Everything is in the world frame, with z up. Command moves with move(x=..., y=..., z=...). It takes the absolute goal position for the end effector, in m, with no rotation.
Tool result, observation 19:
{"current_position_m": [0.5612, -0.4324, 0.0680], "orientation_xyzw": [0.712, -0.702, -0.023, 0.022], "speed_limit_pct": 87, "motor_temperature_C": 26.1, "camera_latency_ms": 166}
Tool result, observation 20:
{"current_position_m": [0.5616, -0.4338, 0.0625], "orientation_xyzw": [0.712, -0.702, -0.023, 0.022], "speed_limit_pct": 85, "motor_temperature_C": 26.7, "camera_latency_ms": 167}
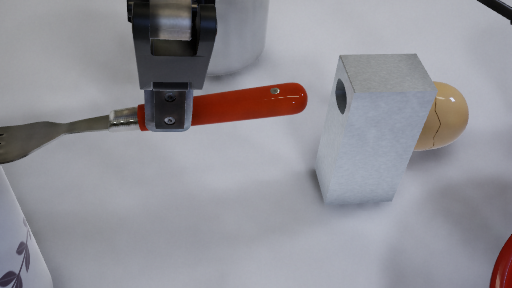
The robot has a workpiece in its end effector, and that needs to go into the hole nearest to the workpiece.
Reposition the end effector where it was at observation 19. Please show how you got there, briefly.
Now at [0.5616, -0.4338, 0.0625]
Move by [-0.0004, 0.0014, 0.0055]
x: 0.5616 - 0.0004 = 0.5612
y: -0.4338 + 0.0014 = -0.4324
z: 0.0625 + 0.0055 = 0.0680
Final answer: move(x=0.5612, y=-0.4324, z=0.0680)
